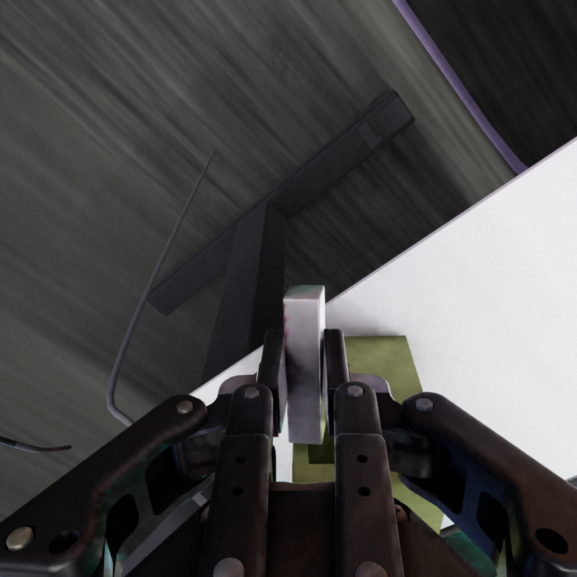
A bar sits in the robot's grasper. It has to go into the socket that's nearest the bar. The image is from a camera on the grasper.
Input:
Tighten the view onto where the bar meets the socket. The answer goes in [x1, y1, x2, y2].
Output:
[200, 310, 420, 530]
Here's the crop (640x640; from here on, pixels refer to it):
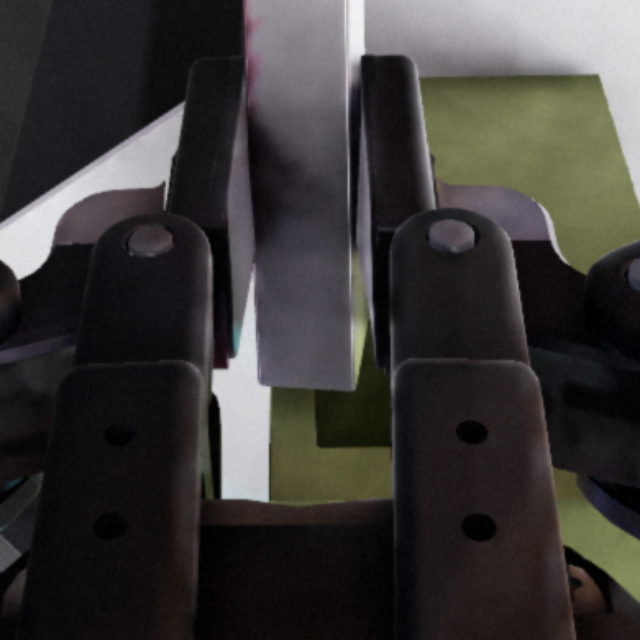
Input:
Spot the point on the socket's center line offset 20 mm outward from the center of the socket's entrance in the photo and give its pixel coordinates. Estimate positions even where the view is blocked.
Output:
(376, 280)
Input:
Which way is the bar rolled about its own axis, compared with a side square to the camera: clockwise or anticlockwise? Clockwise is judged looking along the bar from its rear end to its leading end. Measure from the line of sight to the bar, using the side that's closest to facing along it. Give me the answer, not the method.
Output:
Clockwise
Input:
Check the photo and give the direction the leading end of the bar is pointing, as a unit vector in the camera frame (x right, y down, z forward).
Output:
[0.04, 0.95, 0.30]
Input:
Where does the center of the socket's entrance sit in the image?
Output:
(375, 383)
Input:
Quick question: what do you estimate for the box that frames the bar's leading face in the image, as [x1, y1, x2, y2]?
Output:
[257, 316, 368, 395]
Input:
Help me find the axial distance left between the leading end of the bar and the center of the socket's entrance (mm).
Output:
5.2 mm
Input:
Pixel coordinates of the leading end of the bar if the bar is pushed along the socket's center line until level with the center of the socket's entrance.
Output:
(315, 379)
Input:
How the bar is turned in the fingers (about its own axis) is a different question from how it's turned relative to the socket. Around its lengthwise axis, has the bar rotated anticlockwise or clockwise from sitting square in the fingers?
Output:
Clockwise
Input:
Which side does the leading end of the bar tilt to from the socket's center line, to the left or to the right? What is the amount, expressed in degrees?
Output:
Right, 1°
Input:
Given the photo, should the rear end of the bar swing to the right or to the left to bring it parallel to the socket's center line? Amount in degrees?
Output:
Right, 1°
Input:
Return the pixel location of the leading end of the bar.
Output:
(315, 354)
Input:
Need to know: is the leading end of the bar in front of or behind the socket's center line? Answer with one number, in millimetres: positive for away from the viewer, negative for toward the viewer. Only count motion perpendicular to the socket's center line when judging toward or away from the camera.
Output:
0.5
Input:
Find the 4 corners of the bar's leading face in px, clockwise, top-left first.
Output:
(278, 316), (368, 322), (355, 395), (257, 387)
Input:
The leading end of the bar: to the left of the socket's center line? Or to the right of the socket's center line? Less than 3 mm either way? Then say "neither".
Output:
Left
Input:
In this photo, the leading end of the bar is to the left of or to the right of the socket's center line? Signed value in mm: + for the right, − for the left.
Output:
-8.2
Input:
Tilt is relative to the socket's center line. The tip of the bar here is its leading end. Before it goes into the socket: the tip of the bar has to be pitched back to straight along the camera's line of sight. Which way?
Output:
Away from the lens
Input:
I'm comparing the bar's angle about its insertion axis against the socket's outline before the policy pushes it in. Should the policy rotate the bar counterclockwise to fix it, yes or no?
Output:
Yes.
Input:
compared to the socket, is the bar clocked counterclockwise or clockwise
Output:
clockwise
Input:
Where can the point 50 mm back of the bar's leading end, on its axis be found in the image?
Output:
(304, 9)
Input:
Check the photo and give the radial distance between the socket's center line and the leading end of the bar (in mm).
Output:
8.2 mm
